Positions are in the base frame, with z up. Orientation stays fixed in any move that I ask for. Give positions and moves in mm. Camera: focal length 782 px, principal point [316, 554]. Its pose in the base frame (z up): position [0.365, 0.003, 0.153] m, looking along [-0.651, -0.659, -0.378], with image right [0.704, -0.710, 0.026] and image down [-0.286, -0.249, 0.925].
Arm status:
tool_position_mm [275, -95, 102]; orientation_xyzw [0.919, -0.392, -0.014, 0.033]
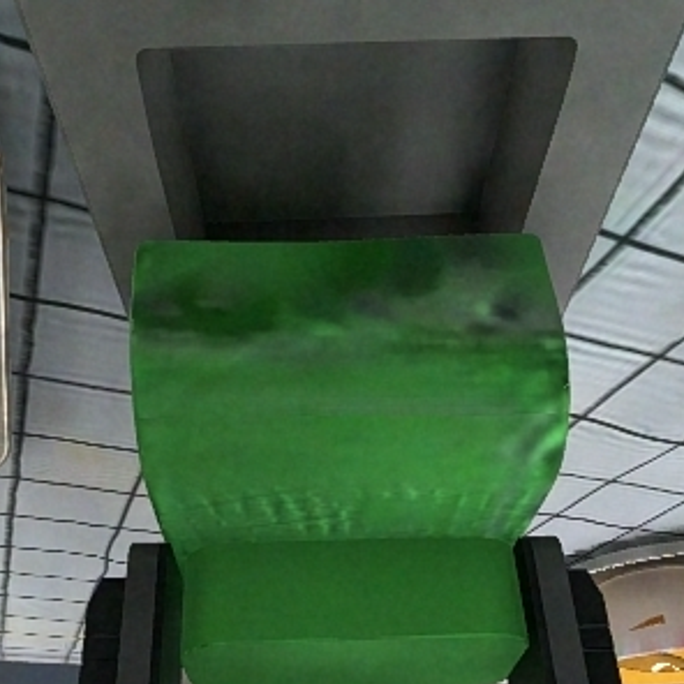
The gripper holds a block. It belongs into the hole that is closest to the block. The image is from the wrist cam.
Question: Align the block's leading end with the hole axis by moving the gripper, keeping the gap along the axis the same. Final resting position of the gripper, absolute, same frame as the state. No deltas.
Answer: [287, -88, 102]
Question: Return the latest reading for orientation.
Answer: [0.919, -0.392, -0.014, 0.033]
